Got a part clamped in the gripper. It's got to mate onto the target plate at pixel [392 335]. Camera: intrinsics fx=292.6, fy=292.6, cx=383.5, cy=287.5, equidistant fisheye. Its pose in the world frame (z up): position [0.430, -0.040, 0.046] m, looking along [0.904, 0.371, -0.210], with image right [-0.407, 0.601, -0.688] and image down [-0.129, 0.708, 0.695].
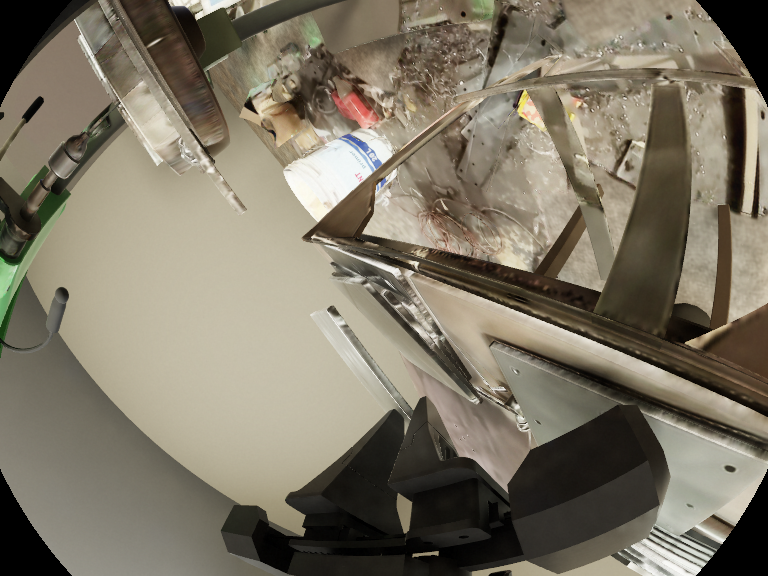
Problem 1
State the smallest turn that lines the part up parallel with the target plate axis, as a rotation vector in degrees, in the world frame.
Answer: [-10, 3, 0]
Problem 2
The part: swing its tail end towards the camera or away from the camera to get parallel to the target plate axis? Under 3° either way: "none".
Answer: Away
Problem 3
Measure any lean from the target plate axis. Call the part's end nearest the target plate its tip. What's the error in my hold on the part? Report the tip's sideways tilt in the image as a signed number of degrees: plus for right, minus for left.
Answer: 7°
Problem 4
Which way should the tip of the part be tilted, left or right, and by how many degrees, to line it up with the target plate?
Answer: Left, 7 degrees
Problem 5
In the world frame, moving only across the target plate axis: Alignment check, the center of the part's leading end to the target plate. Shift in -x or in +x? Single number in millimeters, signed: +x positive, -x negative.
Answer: 35.0
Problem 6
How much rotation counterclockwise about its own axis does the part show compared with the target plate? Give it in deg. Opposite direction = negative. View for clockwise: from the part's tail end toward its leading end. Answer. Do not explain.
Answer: 8
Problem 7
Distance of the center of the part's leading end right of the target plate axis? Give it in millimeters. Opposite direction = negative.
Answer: 14.2
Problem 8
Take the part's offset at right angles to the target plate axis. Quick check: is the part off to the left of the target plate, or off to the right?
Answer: It's off to the right.
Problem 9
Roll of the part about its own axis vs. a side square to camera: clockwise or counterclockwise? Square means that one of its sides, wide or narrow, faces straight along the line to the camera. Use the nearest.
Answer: Clockwise
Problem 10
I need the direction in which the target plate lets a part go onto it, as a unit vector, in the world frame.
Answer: [0.00, 0.00, -1.00]
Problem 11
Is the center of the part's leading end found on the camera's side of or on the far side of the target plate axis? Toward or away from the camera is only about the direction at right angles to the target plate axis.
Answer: Camera's side
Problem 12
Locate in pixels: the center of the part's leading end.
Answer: (374, 381)
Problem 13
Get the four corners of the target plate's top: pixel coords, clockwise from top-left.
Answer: (327, 278), (361, 281), (477, 406), (408, 361)
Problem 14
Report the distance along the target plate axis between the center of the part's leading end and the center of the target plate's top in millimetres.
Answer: 36.5 mm
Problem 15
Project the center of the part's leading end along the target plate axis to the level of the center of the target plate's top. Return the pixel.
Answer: (409, 343)
